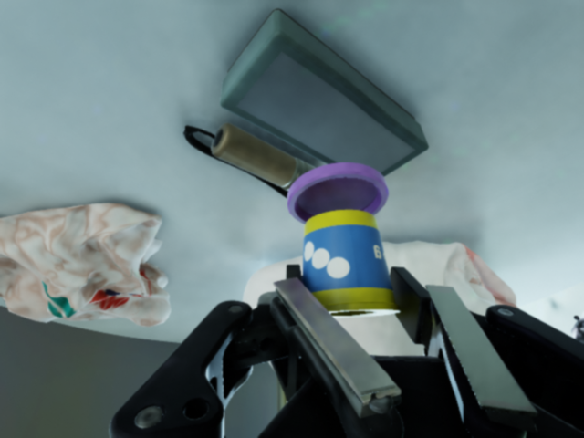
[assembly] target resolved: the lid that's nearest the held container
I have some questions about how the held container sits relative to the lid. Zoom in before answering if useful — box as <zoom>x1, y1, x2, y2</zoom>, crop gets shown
<zoom>210, 160, 430, 380</zoom>
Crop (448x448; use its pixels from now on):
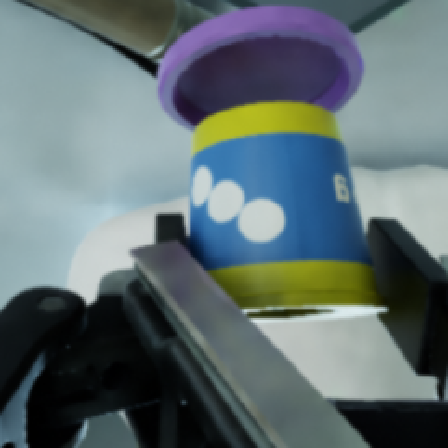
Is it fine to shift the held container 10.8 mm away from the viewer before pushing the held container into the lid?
No. That move goes the wrong way. Tilt the held container's back end 10° toward the viewer, pivoting on its leading end. Move the held container 10.8 mm toward the viewer. Then slide it straight in.
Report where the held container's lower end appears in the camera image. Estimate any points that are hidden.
(264, 128)
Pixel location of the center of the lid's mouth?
(259, 91)
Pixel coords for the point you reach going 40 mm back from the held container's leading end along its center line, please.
(278, 285)
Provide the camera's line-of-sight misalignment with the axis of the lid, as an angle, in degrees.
57°
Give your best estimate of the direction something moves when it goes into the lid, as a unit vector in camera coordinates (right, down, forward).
[-0.03, -0.86, 0.52]
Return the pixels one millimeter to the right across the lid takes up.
4.0
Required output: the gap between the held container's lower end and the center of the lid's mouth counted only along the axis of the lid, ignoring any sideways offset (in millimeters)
4.8 mm
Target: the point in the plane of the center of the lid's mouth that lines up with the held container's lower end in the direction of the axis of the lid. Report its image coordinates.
(262, 113)
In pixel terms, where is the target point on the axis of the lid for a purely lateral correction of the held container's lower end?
(261, 107)
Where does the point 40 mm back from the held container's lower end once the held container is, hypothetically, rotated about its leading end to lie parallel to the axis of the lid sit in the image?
(283, 278)
